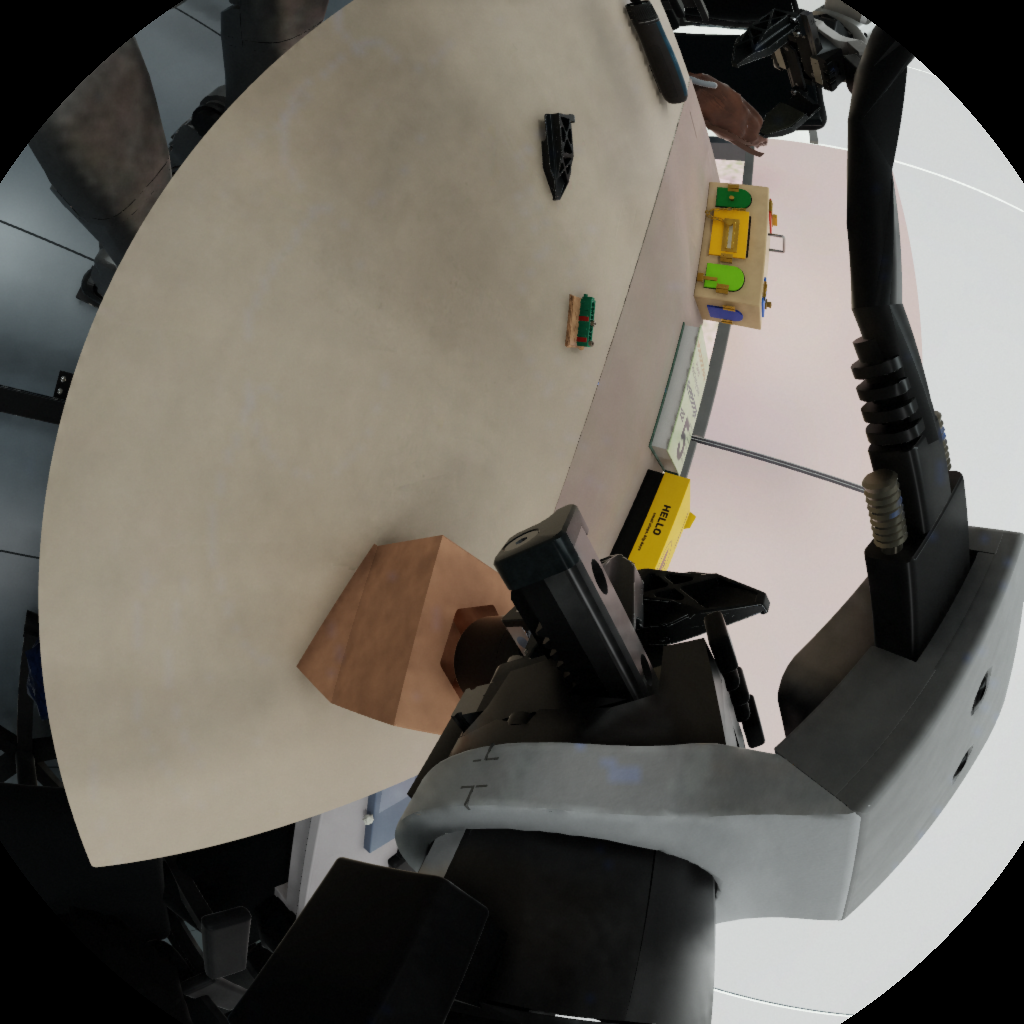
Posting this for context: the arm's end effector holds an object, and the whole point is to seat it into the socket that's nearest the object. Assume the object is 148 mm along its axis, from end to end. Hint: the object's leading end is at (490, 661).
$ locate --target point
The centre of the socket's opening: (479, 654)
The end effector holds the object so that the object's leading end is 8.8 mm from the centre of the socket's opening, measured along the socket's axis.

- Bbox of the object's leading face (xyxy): [452, 616, 524, 705]
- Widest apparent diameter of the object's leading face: 89 px
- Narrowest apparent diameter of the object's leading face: 72 px
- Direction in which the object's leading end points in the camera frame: [-0.65, 0.23, 0.72]
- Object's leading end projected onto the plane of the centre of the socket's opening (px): (478, 660)

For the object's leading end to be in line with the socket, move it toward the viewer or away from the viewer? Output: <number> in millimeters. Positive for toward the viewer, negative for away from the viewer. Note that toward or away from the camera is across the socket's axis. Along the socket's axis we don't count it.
-0.9

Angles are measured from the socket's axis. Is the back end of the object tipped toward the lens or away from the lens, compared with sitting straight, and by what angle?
Toward the lens, 13°

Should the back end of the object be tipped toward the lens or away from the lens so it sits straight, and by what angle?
Away from the lens, 13°
